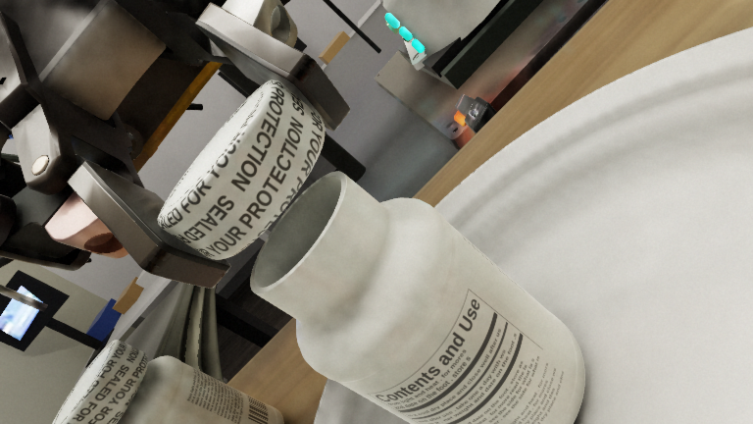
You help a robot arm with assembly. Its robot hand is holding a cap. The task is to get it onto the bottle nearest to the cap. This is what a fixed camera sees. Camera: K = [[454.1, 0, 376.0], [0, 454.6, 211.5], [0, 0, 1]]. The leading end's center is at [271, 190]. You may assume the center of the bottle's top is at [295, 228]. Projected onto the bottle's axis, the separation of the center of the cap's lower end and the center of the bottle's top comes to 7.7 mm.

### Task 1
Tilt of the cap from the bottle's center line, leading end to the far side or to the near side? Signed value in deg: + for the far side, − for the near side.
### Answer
2

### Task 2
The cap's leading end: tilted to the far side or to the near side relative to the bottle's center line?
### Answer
far side

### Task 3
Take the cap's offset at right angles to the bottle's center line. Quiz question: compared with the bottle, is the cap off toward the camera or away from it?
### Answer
Away from it

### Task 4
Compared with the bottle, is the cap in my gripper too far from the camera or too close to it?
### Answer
It's too far from the camera.

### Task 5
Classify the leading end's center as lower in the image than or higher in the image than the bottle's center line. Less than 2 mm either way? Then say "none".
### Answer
higher

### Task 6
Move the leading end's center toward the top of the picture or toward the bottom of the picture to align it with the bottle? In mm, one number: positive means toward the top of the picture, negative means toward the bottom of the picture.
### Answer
-3.6
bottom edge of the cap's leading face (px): [217, 259]
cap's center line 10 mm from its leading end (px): [234, 162]
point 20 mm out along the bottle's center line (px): [217, 172]
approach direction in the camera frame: [0.71, 0.58, 0.41]
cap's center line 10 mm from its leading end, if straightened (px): [234, 163]
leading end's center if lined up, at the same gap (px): [267, 208]
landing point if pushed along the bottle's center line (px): [297, 209]
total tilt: 2°
